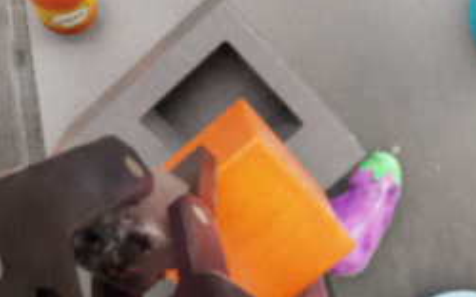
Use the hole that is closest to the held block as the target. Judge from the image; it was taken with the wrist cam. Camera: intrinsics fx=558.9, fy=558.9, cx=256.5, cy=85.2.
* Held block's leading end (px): [235, 184]
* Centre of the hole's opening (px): [223, 122]
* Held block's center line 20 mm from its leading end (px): [240, 208]
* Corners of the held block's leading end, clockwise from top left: [143, 180], [241, 96], [323, 188], [229, 266]
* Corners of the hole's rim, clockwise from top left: [137, 120], [225, 39], [305, 124], [220, 198]
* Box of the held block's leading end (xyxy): [143, 96, 323, 266]
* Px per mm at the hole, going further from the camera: 2.4
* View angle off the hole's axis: 19 degrees
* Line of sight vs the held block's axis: 23 degrees
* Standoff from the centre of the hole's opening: 25.6 mm
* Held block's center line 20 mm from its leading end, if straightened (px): [239, 211]
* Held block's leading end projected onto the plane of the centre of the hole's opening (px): [230, 156]

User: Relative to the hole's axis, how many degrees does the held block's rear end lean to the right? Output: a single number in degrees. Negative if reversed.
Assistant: 1

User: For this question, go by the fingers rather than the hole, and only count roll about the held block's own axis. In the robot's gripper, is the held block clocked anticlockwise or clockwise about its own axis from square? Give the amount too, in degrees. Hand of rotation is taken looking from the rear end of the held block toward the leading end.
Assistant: Clockwise, 1 degree

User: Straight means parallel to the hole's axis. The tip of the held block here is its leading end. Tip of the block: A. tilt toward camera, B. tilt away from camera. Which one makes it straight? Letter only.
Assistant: A

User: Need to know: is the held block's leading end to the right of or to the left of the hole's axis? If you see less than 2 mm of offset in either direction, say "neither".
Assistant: neither

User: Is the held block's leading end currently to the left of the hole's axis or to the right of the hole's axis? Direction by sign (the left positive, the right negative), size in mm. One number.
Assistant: -0.6

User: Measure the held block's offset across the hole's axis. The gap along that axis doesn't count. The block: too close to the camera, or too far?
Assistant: Too far

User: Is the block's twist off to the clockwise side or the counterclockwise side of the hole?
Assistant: clockwise
